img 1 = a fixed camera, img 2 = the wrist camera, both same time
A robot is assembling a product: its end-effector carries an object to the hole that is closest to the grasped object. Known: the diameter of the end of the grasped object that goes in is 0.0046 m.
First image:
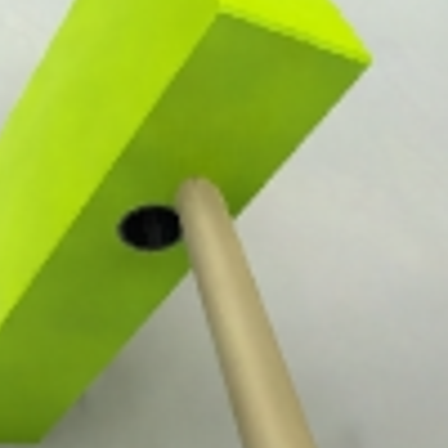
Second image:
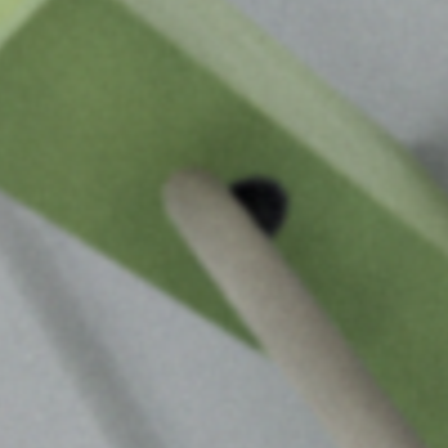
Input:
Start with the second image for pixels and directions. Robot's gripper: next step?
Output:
Shift the object 1.7 mm right and 7.7 mm farther from the camera. Then push it straight in.
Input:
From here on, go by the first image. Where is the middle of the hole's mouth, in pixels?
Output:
[152, 228]
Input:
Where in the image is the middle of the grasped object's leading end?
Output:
[194, 189]
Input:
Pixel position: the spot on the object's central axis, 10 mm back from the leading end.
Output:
[222, 272]
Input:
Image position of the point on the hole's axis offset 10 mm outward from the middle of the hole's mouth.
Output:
[172, 313]
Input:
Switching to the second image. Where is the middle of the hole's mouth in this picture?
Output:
[243, 217]
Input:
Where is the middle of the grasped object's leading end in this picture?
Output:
[185, 185]
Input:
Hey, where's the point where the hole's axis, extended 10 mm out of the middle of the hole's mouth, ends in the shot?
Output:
[317, 306]
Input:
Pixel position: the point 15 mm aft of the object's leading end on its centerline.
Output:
[291, 325]
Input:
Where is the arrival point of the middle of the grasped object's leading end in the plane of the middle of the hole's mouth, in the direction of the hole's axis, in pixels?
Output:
[174, 171]
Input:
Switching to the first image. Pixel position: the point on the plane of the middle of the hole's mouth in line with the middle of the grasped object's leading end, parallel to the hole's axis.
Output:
[191, 177]
